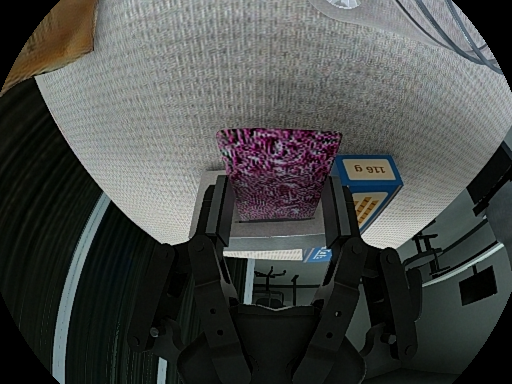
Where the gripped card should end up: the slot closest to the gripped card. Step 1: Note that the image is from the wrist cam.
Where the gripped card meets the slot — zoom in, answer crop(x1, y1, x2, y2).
crop(170, 100, 330, 260)
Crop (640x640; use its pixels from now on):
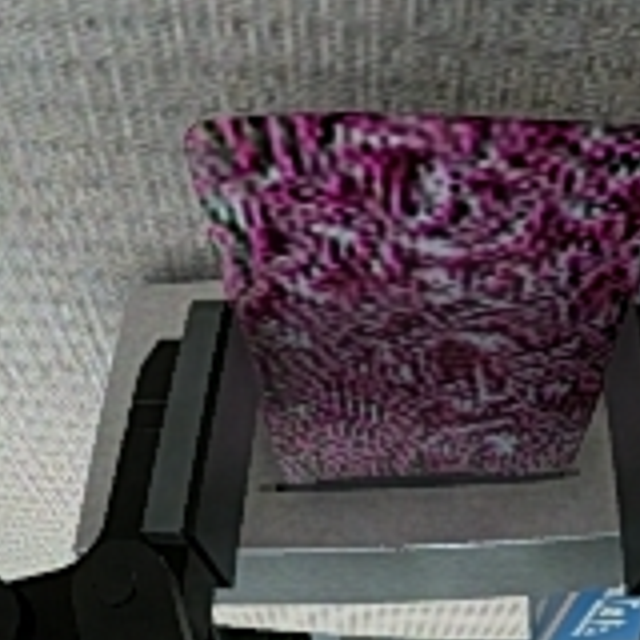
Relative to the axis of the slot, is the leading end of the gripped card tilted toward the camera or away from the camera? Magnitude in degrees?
4° away
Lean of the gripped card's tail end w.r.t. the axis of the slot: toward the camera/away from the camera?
toward
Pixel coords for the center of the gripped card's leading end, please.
[429, 476]
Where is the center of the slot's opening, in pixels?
[420, 480]
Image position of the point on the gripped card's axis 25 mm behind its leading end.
[432, 413]
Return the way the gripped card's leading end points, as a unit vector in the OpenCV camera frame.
[0.08, 0.55, 0.83]
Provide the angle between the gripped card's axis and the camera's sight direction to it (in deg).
25
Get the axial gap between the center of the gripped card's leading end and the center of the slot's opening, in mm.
2
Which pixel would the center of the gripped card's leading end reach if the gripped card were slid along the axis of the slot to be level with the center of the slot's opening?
[429, 480]
